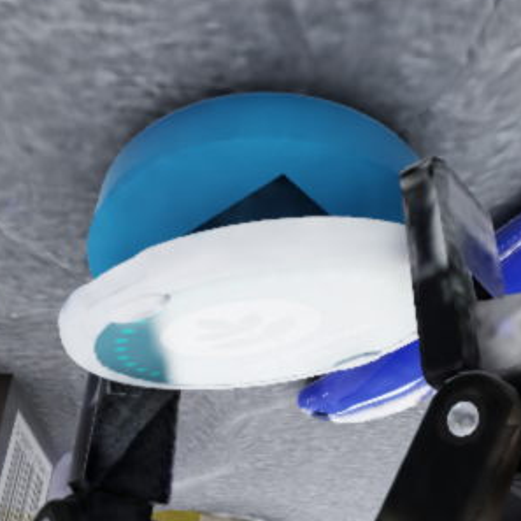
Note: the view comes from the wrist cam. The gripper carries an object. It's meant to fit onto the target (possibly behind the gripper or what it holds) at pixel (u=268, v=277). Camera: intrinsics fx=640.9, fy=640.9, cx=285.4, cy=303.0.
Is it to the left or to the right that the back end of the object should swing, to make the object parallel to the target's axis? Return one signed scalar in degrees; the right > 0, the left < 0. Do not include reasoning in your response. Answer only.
-9
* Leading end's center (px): (265, 313)
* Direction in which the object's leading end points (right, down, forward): [-0.15, -0.92, 0.36]

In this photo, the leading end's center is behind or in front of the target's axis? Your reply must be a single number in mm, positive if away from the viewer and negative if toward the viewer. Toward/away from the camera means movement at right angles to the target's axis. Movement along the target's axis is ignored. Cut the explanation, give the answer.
-6.1

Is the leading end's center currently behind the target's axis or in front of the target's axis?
In front

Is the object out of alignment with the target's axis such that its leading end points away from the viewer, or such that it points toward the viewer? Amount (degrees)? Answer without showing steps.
Toward, 14 degrees
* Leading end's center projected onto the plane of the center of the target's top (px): (266, 260)
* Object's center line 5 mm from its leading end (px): (268, 336)
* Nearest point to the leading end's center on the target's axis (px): (267, 329)
